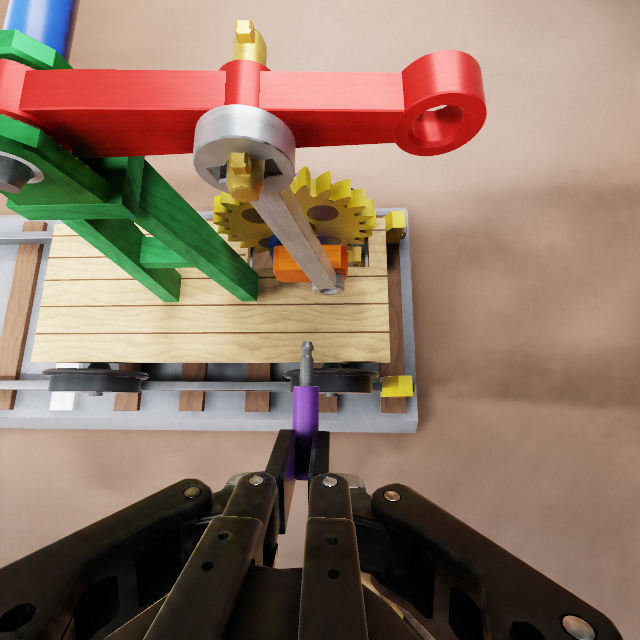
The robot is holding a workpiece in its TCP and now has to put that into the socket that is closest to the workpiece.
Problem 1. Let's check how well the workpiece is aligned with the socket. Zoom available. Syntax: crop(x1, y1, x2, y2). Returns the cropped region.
crop(230, 260, 380, 410)
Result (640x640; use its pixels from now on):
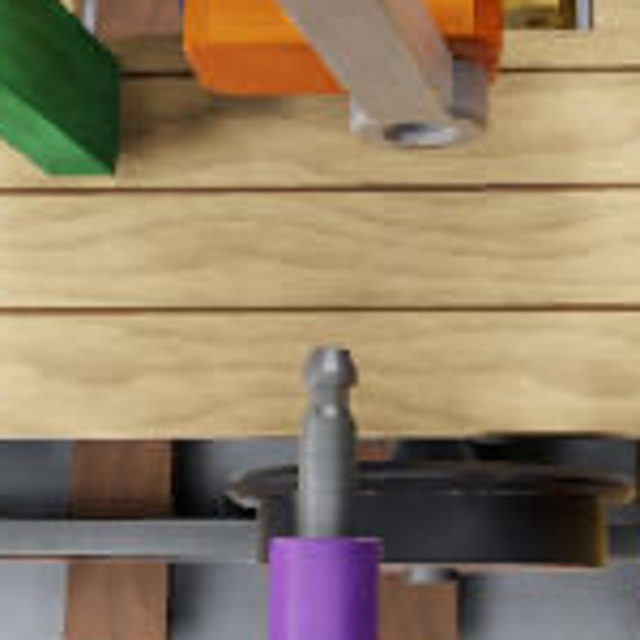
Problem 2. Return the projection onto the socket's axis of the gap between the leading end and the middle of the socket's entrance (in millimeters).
23.3 mm
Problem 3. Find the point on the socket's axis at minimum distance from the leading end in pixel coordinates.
[419, 347]
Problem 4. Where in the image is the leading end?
[329, 349]
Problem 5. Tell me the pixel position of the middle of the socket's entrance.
[419, 132]
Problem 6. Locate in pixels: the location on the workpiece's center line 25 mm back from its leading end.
[325, 591]
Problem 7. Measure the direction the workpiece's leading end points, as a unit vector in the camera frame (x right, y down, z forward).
[0.01, -0.98, 0.19]
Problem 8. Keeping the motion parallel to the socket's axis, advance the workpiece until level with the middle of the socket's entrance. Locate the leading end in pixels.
[332, 137]
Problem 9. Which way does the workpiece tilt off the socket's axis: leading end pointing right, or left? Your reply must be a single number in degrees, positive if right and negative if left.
0.5
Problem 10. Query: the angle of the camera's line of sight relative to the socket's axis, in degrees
73.7°
